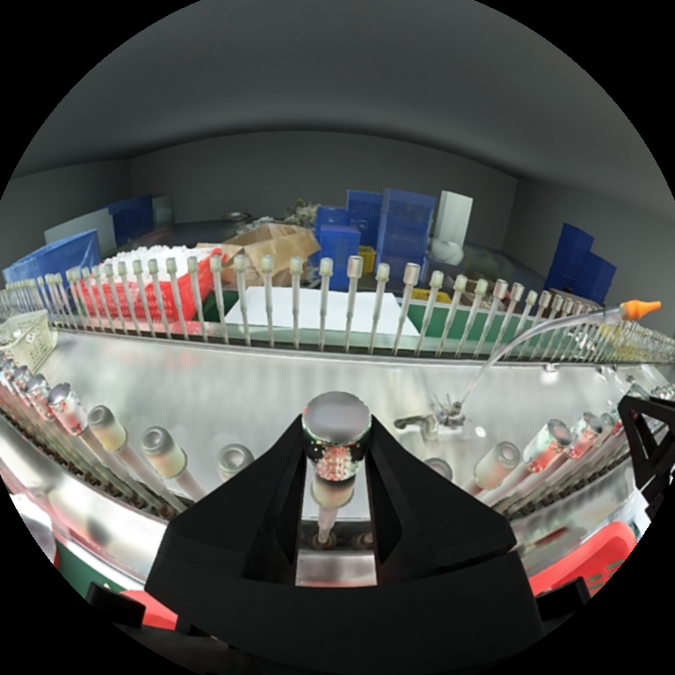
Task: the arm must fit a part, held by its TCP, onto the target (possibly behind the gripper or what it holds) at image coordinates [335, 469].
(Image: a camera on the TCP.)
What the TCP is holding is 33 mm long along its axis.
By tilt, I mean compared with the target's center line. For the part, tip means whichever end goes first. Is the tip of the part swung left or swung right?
It's swung right.

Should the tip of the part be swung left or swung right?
It should be swung left.

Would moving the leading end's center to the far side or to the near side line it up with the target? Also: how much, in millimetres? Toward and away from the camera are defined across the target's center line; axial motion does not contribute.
near side, 5 mm

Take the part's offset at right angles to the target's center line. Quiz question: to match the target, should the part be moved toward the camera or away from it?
Toward it

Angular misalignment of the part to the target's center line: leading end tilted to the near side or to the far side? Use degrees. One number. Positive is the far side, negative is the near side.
1.3

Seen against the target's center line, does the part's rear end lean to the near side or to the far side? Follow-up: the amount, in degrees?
near side, 1.3°
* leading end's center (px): [335, 455]
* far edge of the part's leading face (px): [339, 433]
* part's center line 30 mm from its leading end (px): [336, 418]
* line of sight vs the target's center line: 25.5°
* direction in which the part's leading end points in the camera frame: [-0.02, 0.81, 0.58]
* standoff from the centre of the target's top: 6 mm
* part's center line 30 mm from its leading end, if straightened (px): [342, 418]
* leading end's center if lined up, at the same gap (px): [336, 464]
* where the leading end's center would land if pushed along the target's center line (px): [334, 461]
